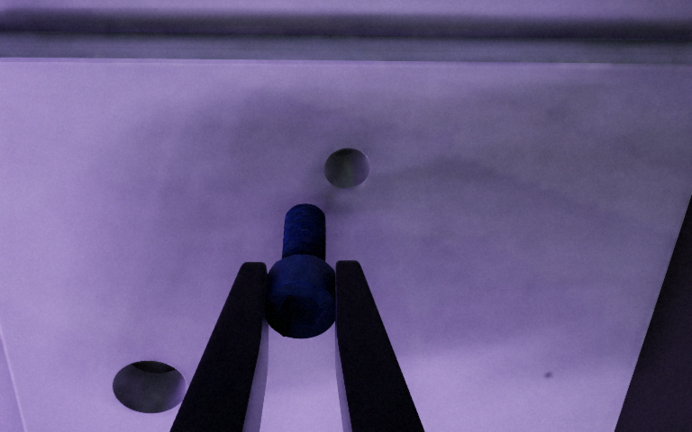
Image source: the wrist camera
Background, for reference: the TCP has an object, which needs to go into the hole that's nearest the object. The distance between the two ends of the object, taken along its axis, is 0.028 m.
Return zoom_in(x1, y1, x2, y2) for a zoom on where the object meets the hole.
zoom_in(160, 80, 430, 350)
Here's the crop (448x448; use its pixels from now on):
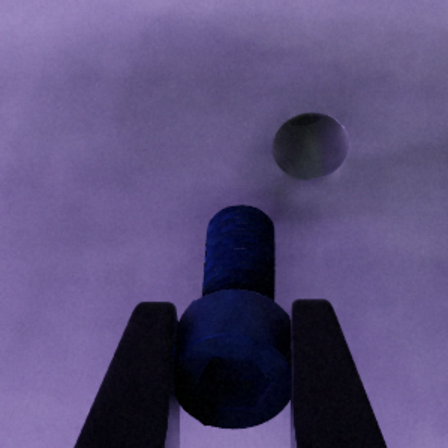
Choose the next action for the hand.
Swing the object's tail end 4° right, pivoting on its leading end. Move the object 9.7 mm right and 6.9 mm toward the camera. Then push it straight in.
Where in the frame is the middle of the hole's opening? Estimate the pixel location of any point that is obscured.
(311, 147)
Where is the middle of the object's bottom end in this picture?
(240, 230)
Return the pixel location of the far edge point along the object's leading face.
(245, 258)
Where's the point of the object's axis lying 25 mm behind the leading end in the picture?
(233, 360)
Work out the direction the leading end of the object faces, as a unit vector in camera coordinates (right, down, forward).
[-0.01, -0.54, 0.84]
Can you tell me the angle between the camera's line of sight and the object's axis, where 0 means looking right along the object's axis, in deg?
33°
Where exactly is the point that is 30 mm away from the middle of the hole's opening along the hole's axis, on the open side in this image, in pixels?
(338, 290)
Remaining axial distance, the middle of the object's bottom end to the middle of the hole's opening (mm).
5.7 mm
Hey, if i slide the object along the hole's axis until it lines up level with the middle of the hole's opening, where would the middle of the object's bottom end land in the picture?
(238, 205)
